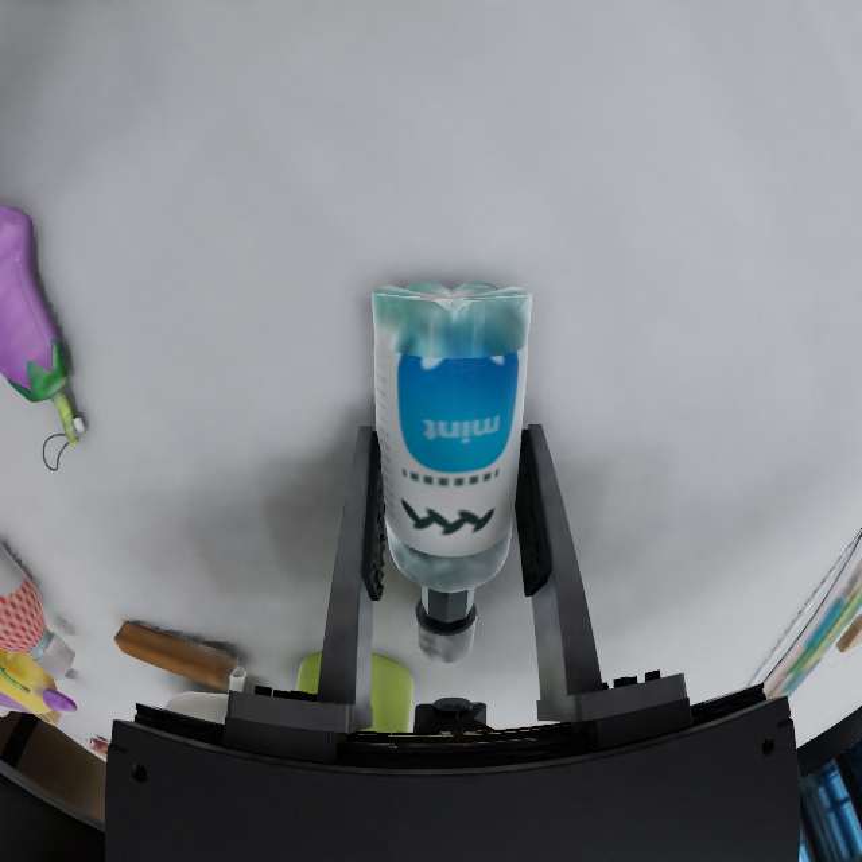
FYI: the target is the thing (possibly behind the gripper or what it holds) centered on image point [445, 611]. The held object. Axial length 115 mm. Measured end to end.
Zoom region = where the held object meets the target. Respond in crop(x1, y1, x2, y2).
crop(260, 410, 530, 680)
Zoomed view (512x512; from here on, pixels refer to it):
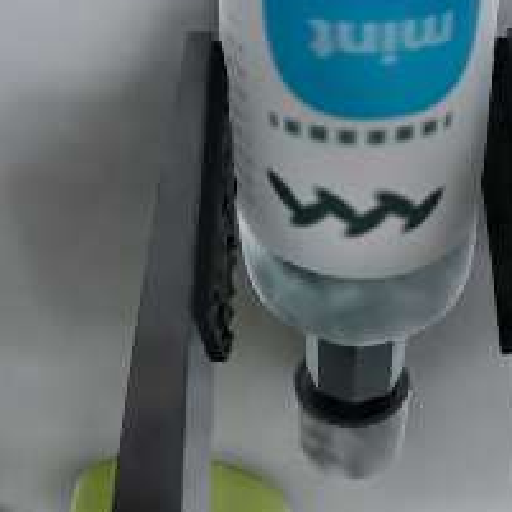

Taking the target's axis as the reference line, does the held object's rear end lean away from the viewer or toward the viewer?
away
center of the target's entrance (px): [351, 381]
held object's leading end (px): [354, 367]
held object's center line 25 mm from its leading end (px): [357, 280]
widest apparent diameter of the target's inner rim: 99 px
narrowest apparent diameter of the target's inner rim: 76 px
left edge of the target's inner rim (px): [302, 379]
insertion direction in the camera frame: [0.00, 0.88, 0.47]
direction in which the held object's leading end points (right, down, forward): [0.01, 0.90, 0.44]
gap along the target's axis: 7 mm
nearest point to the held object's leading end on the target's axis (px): [352, 360]
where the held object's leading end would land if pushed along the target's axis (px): [353, 388]
